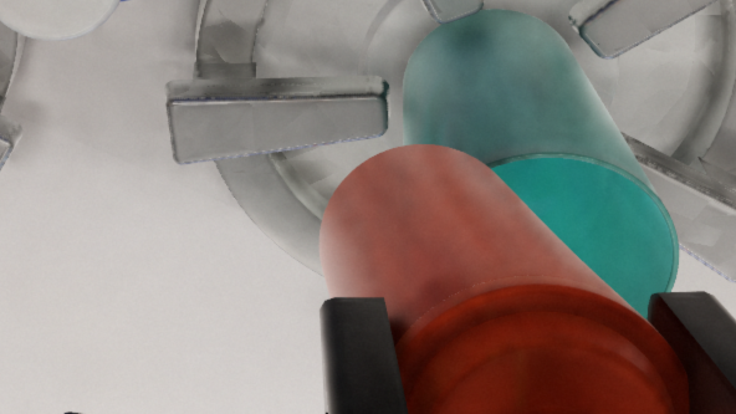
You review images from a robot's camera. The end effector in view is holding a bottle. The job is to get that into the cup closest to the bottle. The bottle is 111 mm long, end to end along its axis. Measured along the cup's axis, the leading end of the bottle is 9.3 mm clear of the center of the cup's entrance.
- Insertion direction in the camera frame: [0.08, -0.47, 0.88]
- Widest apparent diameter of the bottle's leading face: 206 px
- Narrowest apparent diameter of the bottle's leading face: 198 px
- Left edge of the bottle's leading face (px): (321, 266)
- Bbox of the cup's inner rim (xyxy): [410, 158, 672, 366]

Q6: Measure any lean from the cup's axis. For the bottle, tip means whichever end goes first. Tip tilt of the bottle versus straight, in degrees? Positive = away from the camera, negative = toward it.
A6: +20.3°

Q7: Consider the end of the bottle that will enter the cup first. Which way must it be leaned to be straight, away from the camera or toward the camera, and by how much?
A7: Toward the camera, 20.3°
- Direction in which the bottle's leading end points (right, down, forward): [0.05, -0.11, 0.99]
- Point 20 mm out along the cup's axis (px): (560, 339)
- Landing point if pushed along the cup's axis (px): (416, 212)
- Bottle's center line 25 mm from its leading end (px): (446, 285)

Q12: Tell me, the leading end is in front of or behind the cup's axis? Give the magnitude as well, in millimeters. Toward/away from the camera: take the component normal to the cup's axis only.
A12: 16.2 mm in front
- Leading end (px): (421, 244)

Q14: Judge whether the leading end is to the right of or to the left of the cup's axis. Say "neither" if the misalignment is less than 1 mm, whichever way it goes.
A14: Left
